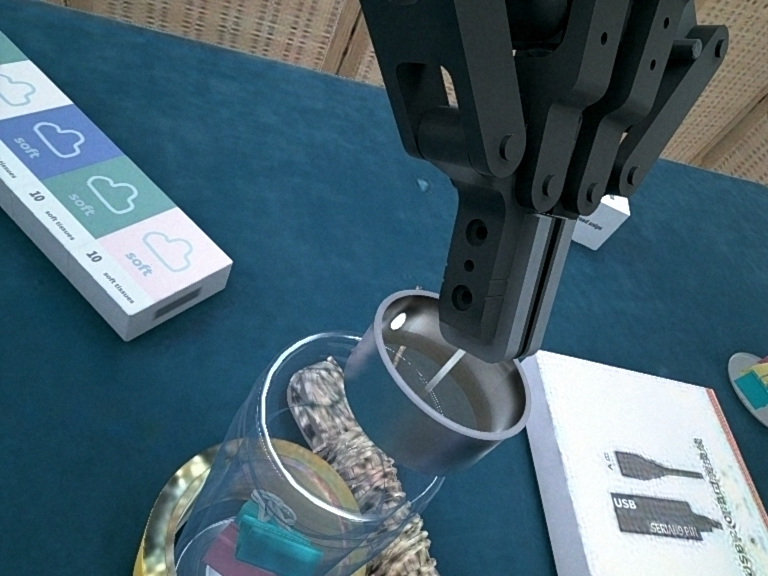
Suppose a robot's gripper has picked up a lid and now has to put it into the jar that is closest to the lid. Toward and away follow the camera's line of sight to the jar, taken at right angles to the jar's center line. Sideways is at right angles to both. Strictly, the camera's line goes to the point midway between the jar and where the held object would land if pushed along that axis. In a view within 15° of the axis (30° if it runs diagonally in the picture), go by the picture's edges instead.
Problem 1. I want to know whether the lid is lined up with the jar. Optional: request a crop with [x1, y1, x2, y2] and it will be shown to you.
[220, 196, 600, 576]
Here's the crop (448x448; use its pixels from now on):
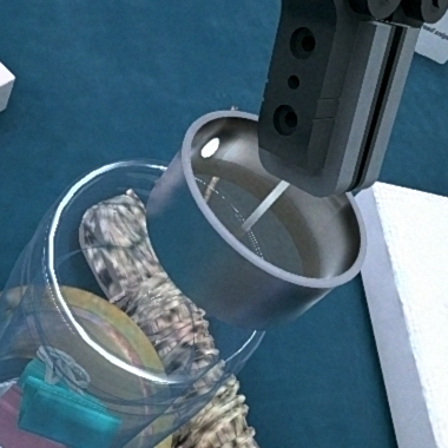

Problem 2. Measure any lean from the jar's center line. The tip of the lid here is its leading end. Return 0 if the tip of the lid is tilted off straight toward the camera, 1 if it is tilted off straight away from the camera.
0

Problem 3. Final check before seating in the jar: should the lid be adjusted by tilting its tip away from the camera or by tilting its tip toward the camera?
It should be adjusted by tilting its tip 11.4° away from the camera.

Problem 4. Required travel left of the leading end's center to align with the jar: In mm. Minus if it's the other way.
10

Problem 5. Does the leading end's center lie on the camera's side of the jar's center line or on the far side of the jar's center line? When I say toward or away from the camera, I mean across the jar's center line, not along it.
far side

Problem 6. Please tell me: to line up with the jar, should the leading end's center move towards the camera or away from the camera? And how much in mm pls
towards, 11 mm

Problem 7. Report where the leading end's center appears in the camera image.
(230, 243)

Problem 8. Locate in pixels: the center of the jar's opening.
(165, 259)

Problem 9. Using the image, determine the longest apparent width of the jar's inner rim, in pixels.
222 px

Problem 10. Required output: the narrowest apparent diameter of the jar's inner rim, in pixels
186 px

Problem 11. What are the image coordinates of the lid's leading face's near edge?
(187, 298)

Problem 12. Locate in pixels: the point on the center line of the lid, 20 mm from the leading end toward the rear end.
(274, 194)

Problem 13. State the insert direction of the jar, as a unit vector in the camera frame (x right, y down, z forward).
[-0.38, 0.60, 0.70]

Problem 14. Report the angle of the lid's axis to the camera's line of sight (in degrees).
50.0 deg

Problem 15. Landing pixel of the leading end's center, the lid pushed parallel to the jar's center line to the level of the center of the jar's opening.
(217, 258)
